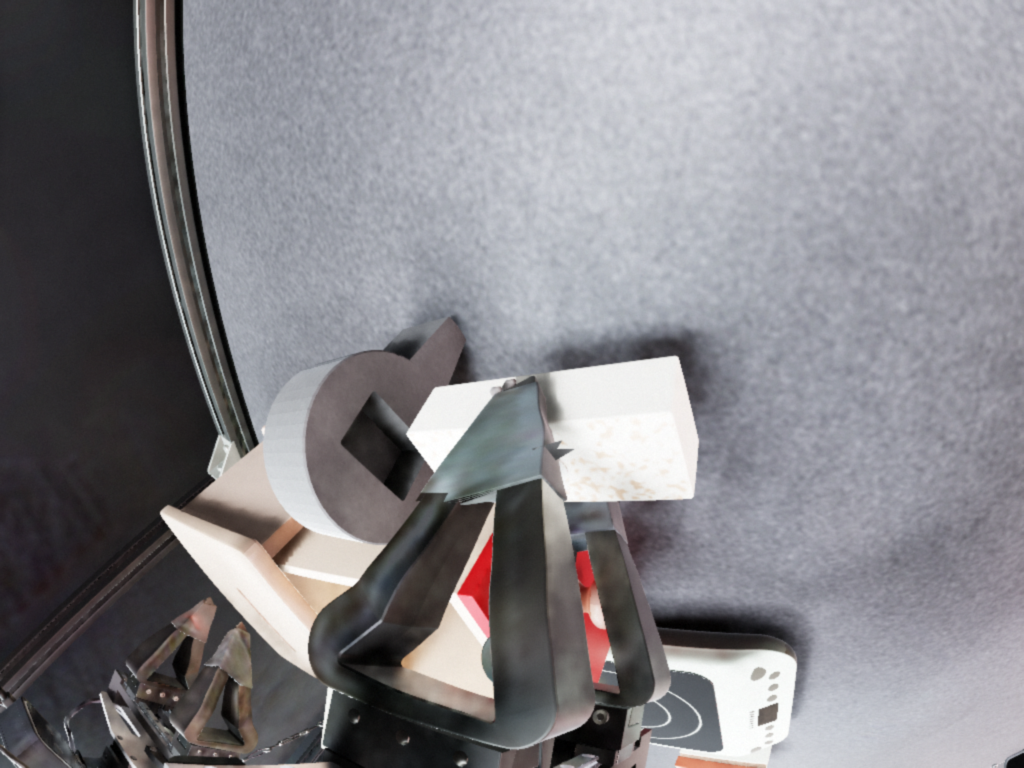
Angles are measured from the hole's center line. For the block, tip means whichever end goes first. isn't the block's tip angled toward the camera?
yes
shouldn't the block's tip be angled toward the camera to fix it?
no
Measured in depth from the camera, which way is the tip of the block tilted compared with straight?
Toward the camera
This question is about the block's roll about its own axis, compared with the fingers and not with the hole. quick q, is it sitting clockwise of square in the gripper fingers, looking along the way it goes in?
yes
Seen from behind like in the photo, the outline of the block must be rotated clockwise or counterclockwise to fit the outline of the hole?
counterclockwise
